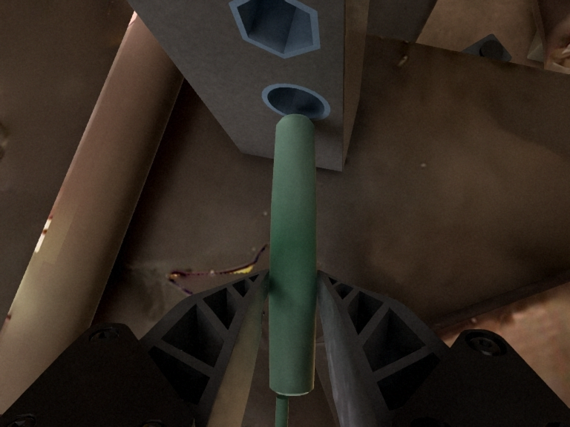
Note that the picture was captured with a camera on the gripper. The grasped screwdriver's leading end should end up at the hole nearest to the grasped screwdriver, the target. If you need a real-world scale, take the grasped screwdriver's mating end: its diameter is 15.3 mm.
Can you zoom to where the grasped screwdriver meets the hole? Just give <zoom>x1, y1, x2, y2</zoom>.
<zoom>190, 20, 400, 230</zoom>
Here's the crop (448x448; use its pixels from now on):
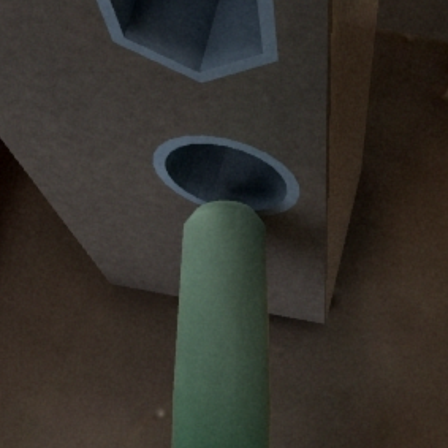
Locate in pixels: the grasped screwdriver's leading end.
[224, 209]
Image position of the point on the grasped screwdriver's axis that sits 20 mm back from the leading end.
[222, 320]
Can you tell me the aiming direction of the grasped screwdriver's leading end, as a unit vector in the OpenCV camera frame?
[0.02, -0.98, 0.18]
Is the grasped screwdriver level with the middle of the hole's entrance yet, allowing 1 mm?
Yes
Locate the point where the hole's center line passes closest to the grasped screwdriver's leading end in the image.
[224, 184]
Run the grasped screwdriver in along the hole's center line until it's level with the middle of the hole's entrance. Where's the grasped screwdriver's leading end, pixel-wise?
[226, 204]
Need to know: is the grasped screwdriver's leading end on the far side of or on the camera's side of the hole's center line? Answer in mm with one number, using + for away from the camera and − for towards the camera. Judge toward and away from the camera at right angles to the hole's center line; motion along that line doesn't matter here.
9
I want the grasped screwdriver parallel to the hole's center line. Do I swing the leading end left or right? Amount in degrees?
13° right
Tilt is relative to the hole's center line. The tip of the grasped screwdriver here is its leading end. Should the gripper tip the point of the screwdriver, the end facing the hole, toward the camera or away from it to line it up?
Toward the camera
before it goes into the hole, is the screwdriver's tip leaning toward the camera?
no
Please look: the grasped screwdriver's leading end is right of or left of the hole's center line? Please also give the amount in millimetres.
1 mm right
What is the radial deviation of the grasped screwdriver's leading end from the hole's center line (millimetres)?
9
